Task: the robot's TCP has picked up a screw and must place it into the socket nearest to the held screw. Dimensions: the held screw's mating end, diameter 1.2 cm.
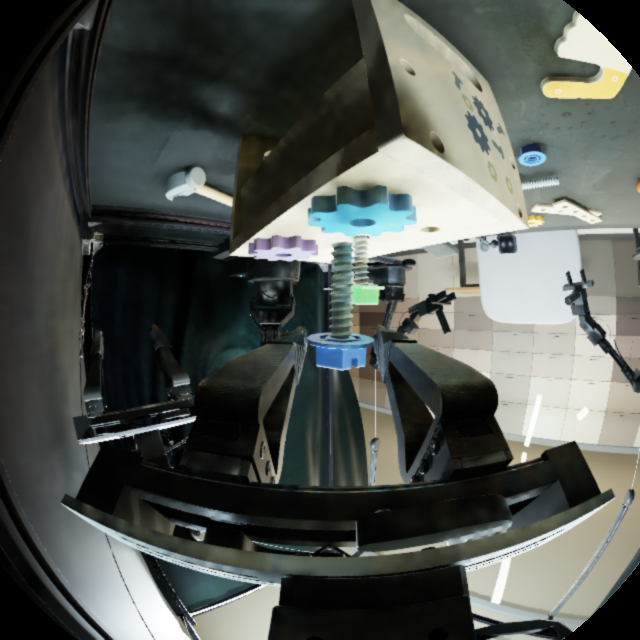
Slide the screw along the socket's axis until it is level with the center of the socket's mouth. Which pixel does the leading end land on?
[341, 223]
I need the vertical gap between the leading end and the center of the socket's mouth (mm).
10.0
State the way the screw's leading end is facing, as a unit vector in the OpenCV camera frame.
[0.02, -0.99, -0.12]
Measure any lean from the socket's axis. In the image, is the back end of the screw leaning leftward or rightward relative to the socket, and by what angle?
Leftward, 2.4°
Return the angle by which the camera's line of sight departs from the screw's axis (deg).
81.0
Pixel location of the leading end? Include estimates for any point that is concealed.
[341, 242]
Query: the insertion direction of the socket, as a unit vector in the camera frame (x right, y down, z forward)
[-0.01, -1.00, -0.03]
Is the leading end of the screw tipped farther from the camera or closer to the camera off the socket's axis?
Closer
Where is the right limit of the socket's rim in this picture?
[375, 223]
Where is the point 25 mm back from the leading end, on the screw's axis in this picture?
[340, 293]
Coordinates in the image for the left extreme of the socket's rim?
[348, 223]
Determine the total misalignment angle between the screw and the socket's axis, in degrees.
5.3
